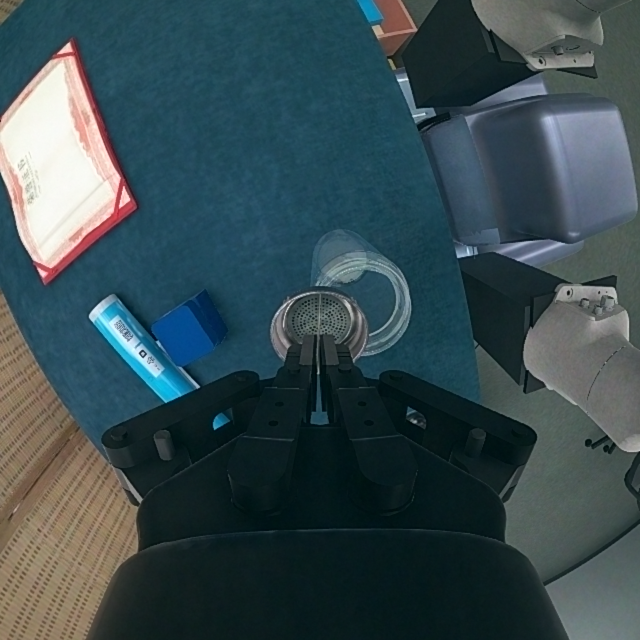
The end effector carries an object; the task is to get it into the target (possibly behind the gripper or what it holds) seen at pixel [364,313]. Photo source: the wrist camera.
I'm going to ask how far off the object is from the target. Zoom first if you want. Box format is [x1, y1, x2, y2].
[120, 150, 430, 460]
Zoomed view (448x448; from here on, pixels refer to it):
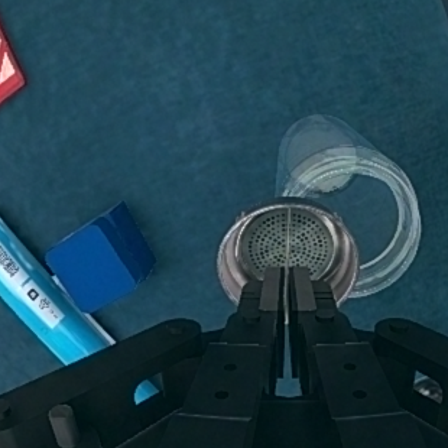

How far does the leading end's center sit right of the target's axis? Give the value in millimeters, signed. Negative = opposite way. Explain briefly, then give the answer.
Leading end at (288, 248), target at (353, 235)
Gap along the axis ≈ 12.2 mm
Pushed straight in, it lands at (287, 237)
Its miss has a component of 64.5 px left
Scale that way ≈ 2.42 px/mm
Offset = 64.5 / 2.42 = 26.7 mm
Answer: -26.7

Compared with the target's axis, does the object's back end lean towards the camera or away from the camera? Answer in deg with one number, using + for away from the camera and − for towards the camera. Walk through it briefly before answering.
Leading end at (288, 248)
10 mm back along its center line: (288, 262)
If it were straight, that would be at (288, 258)
The difference has a component of 3.6 px away from the camera
At about 2.51 px/mm, that's 3.6 / 2.51 = 1.4 mm
Its back end leans asin(1.4 / 10) = 8° that way, so its leading end points towards the camera
Answer: 8

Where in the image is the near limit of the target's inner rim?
(340, 175)

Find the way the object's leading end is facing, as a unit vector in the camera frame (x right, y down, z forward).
[-0.02, -0.50, 0.87]

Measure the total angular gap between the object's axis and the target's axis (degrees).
8°
